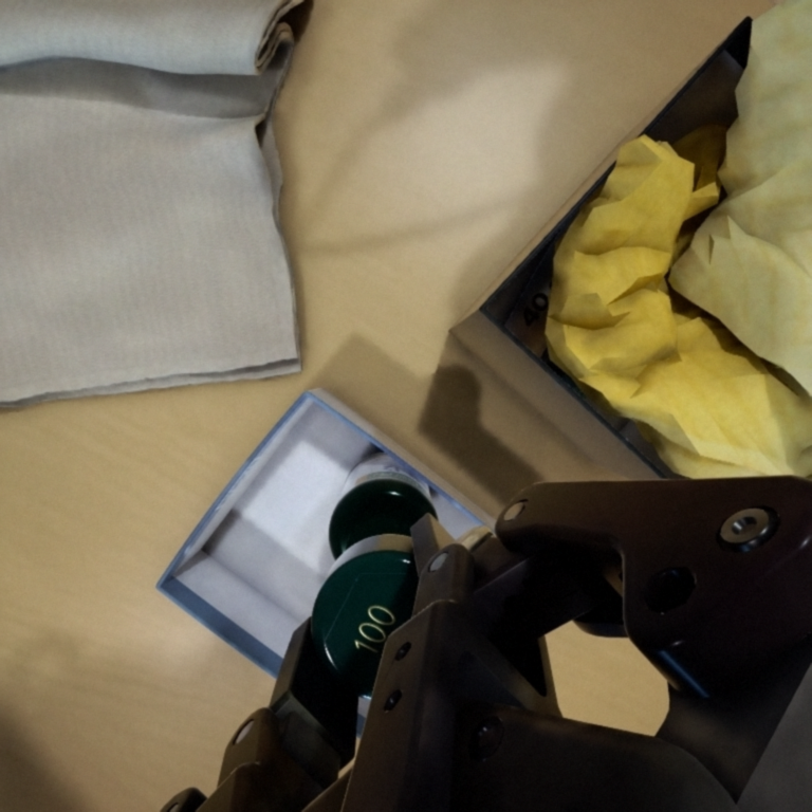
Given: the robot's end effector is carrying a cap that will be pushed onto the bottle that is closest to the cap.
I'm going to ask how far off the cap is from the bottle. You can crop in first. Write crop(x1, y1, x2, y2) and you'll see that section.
crop(240, 380, 550, 690)
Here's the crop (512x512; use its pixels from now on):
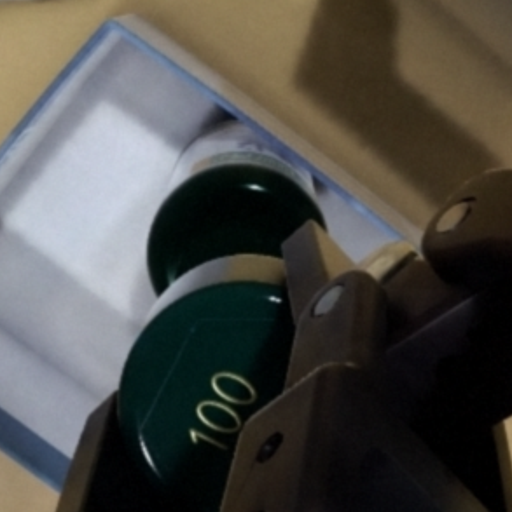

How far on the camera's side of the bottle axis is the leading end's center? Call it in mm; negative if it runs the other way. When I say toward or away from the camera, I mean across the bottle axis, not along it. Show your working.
Leading end at (249, 364), bottle at (237, 289)
Gap along the axis ≈ 58.3 mm
Pushed straight on, it lands at (249, 258)
Its miss has a component of 30.8 px closer to the camera
Scale that way ≈ 4.02 px/mm
Offset = 30.8 / 4.02 = 7.7 mm
=> +7.7

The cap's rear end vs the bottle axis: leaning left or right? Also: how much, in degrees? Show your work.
Leading end at (249, 364)
10 mm back along its center line: (246, 390)
If it were straight, that would be at (249, 392)
The difference has a component of 2.7 px left
At about 6.14 px/mm, that's 2.7 / 6.14 = 0.4 mm
Its rear end leans asin(0.4 / 10) = 2° that way, so its leading end points right
=> 2 degrees left

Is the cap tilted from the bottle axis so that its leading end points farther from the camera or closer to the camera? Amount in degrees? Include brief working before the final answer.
If it were straight, the cap would be seen about 25° from end-on
It's seen about 23° from end-on
Its rear end leans 25 - 23 = 2° closer to the camera, so its leading end points farther from the camera
=> 2 degrees farther

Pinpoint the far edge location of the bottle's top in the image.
(236, 351)

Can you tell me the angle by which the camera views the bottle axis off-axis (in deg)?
20

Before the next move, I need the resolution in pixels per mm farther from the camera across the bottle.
4.0

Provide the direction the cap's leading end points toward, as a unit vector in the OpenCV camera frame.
[0.02, -0.04, 1.00]

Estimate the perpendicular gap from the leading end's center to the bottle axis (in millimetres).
8.1

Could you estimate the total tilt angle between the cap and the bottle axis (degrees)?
3
